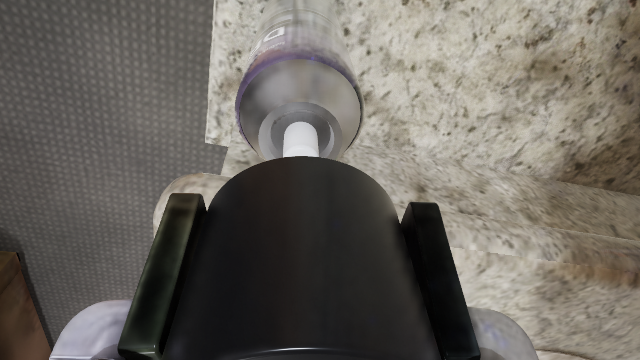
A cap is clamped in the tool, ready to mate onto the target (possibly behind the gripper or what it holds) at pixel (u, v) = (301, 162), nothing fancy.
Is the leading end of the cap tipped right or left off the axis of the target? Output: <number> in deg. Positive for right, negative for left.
0

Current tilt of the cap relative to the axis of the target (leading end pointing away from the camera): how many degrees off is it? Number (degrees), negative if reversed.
1

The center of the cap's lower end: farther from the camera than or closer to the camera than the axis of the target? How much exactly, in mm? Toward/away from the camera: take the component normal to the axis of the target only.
Farther, 3.8 mm

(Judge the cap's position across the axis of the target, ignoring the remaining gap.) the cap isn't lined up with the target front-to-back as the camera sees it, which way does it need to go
forward, toward the camera
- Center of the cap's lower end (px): [302, 235]
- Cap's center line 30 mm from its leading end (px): [303, 340]
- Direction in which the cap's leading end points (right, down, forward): [-0.04, -0.59, 0.81]
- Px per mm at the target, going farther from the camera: 2.5
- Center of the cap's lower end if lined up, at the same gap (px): [301, 225]
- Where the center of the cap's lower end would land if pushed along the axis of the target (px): [301, 172]
